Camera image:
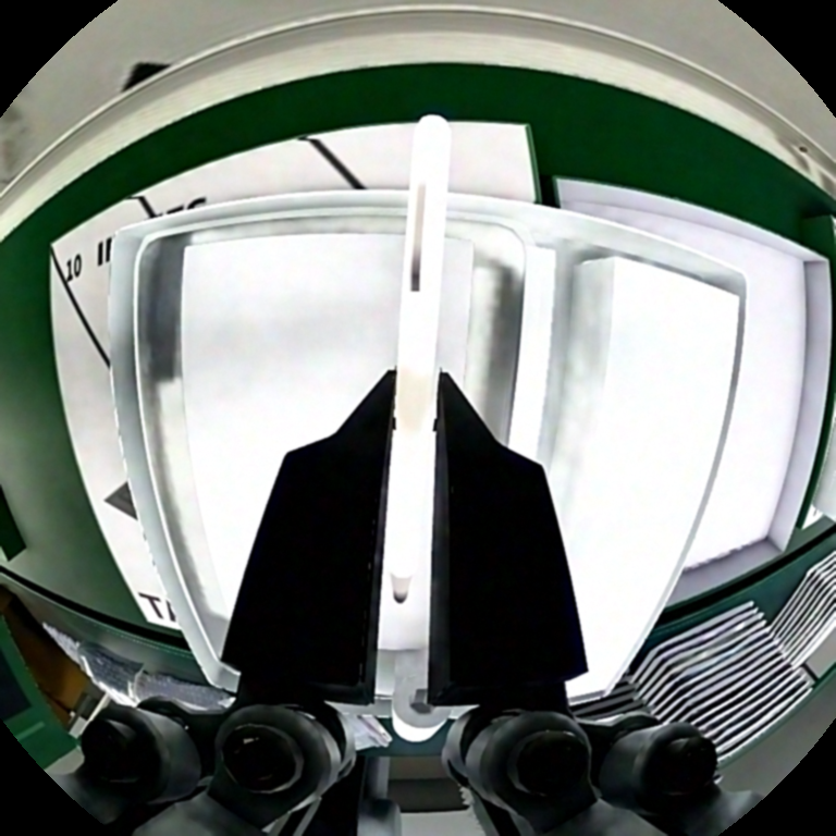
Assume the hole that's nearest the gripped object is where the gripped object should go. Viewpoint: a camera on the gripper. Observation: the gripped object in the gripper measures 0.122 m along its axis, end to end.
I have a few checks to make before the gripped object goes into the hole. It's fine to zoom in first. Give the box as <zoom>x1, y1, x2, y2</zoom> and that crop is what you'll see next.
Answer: <zoom>270, 520, 510, 760</zoom>
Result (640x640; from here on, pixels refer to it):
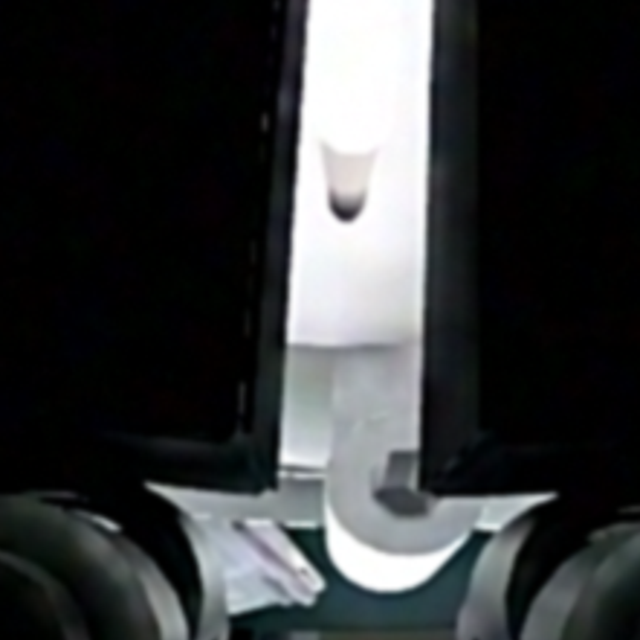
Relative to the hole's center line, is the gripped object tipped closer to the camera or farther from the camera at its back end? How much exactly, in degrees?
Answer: 15° farther
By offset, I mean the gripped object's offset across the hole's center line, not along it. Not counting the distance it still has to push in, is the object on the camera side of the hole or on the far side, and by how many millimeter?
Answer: On the far side, 25 mm.
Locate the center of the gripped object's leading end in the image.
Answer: (346, 214)
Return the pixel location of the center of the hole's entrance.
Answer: (408, 483)
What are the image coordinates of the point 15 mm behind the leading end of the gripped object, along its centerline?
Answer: (352, 117)
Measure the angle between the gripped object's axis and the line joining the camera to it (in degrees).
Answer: 42
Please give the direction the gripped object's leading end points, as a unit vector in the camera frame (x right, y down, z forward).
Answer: [-0.07, 0.95, 0.32]
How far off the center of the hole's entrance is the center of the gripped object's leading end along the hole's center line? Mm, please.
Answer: Hard to tell when looking along the axis: roughly 21 to 34 mm. A side view would help.
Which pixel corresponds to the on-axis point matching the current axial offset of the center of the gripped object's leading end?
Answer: (425, 436)
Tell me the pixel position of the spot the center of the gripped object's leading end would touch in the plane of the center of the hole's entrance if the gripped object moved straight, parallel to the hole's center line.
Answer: (343, 297)
